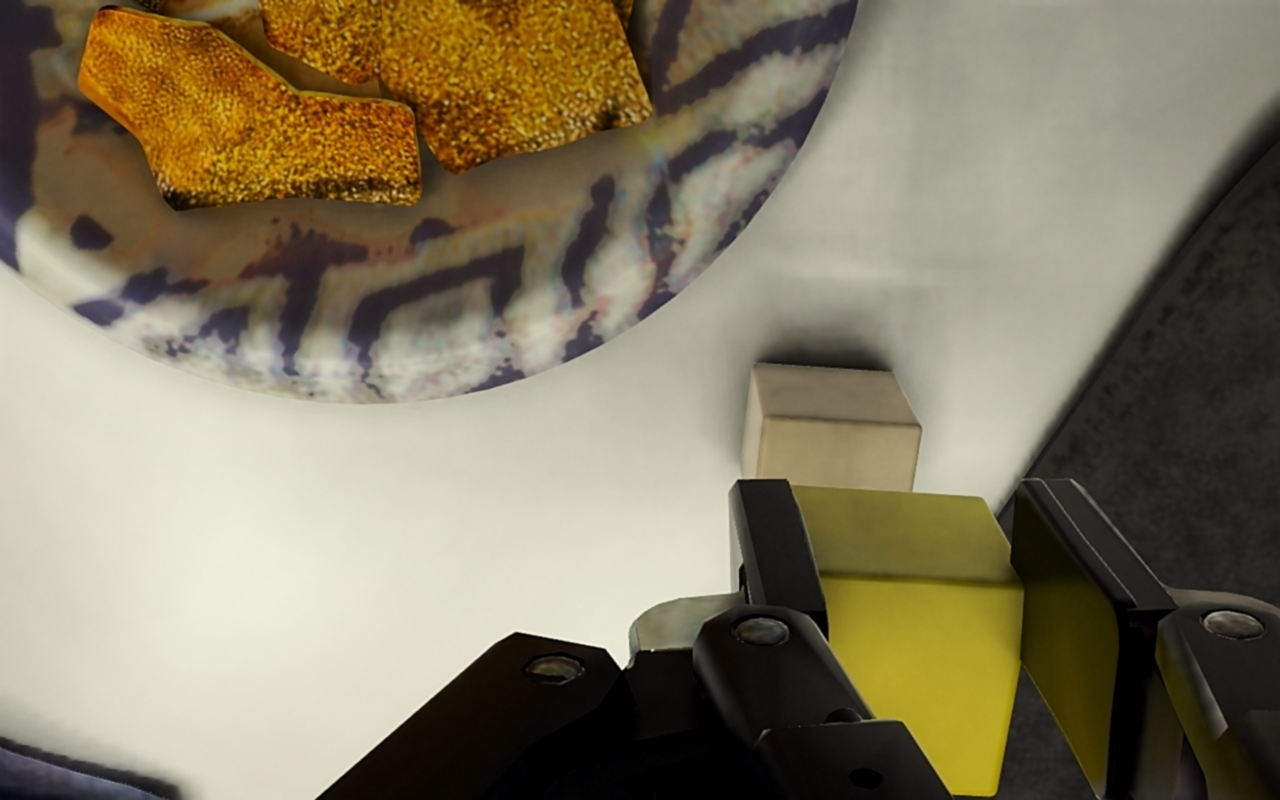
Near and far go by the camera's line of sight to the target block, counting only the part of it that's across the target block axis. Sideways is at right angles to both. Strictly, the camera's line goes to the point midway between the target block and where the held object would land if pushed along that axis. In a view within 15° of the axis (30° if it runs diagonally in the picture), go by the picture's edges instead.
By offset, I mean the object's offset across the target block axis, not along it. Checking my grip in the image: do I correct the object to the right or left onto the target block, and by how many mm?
Right, 2 mm
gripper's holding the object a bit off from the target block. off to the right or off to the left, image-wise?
to the left
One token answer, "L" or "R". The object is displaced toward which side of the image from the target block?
L
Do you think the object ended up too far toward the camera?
Yes
